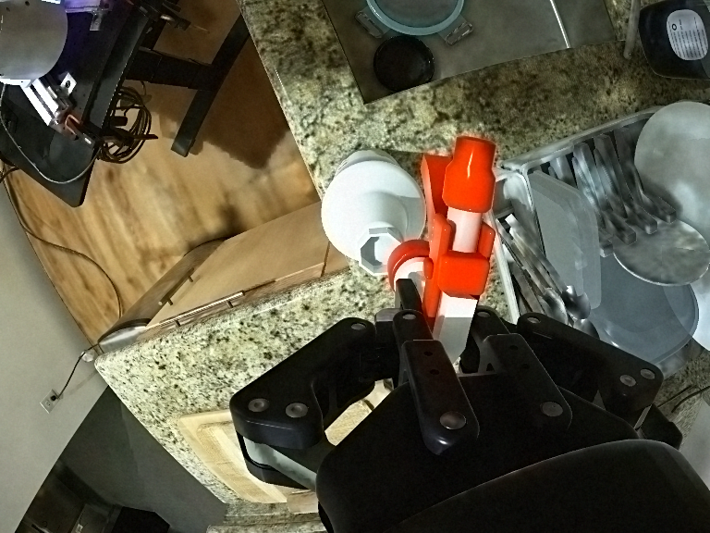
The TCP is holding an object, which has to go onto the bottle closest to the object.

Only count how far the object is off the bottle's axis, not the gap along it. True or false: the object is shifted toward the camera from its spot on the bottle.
False
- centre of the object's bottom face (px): [415, 266]
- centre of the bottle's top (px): [380, 254]
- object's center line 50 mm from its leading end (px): [430, 313]
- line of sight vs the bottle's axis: 22.5°
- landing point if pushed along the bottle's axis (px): [414, 262]
